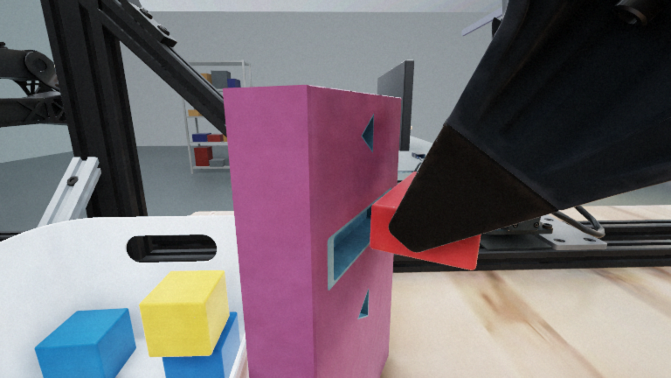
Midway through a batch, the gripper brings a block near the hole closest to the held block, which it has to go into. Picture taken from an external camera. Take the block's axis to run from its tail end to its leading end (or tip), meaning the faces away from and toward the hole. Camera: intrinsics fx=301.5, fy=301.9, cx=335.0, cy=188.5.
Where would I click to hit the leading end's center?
(395, 202)

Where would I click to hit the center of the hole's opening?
(367, 227)

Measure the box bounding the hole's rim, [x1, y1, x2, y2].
[333, 190, 389, 282]

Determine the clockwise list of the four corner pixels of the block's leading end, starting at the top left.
(370, 203), (412, 171), (410, 201), (368, 249)

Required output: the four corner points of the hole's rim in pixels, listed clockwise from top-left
(333, 237), (389, 190), (387, 221), (333, 282)

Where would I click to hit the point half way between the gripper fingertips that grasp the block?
(426, 212)

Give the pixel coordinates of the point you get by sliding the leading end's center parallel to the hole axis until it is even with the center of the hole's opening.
(371, 199)

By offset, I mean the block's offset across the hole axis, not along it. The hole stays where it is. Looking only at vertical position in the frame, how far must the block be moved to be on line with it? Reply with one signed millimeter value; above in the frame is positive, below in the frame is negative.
-11.5 mm

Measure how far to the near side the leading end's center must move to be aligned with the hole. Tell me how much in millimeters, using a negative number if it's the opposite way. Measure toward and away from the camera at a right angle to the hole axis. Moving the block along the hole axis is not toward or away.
0.4

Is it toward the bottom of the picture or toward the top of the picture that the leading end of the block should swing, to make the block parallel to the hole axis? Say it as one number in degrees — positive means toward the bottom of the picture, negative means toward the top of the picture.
1

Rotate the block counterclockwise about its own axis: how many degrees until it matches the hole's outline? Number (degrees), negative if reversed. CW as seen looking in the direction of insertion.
1
